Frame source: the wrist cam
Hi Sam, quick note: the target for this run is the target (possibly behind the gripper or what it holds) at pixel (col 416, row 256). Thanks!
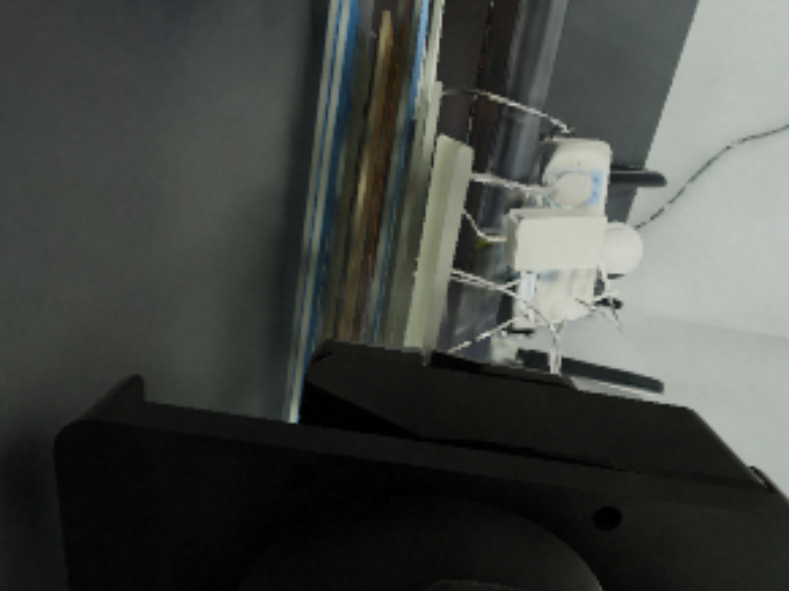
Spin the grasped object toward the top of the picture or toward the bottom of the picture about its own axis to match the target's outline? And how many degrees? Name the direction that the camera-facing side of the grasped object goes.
up, 17 degrees
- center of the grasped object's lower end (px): (418, 293)
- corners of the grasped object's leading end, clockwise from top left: (438, 134), (457, 144), (386, 557), (404, 348)
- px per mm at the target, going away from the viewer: 0.1
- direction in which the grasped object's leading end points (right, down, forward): [-0.99, -0.15, -0.05]
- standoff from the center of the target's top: 4 mm
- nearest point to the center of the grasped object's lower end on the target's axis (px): (424, 258)
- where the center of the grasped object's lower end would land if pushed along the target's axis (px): (410, 292)
